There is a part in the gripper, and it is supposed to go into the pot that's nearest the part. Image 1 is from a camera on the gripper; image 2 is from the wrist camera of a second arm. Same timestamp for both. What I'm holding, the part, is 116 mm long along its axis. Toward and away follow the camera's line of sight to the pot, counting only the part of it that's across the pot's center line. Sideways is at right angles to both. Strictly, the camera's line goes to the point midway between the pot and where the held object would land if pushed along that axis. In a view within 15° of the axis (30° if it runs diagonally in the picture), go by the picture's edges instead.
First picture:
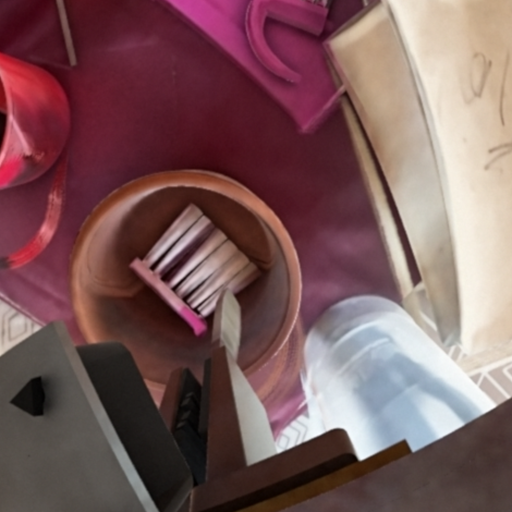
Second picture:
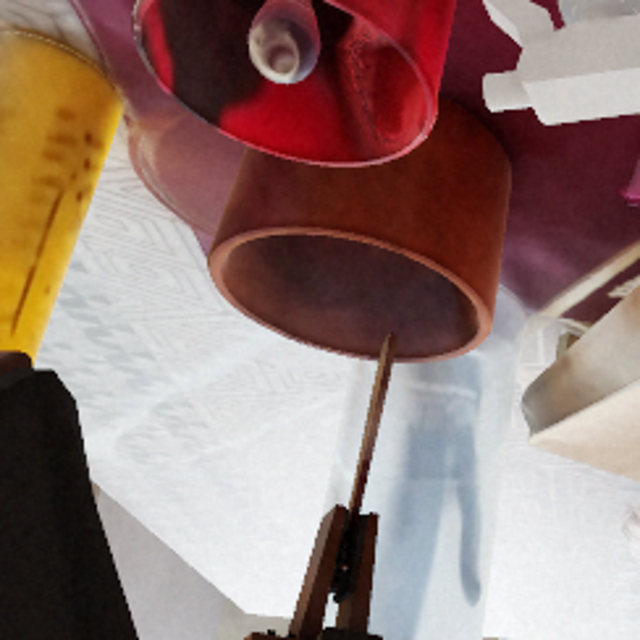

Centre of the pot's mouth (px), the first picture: [180, 293]
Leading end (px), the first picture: [231, 298]
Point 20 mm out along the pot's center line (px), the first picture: [176, 307]
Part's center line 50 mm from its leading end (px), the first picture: [226, 336]
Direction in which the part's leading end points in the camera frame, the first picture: [0.06, -0.37, 0.93]
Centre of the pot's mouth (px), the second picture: [353, 302]
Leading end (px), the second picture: [390, 338]
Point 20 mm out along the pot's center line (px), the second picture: [344, 340]
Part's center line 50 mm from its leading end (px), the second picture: [370, 432]
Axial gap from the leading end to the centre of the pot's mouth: 6 mm
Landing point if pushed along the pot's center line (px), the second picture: [392, 328]
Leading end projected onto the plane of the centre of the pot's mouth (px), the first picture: [231, 295]
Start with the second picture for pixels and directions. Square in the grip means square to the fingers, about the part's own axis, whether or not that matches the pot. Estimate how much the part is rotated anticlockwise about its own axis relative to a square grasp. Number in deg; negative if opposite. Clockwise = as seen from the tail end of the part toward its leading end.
1
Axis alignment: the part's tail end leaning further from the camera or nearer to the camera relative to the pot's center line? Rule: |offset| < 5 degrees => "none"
none
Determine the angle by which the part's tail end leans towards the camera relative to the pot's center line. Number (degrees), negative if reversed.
4
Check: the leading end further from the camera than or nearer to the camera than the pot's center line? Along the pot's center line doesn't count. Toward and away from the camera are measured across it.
Further
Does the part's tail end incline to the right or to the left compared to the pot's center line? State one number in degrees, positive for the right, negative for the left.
0
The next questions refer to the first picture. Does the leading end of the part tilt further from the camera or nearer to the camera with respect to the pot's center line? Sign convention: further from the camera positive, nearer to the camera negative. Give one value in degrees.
2
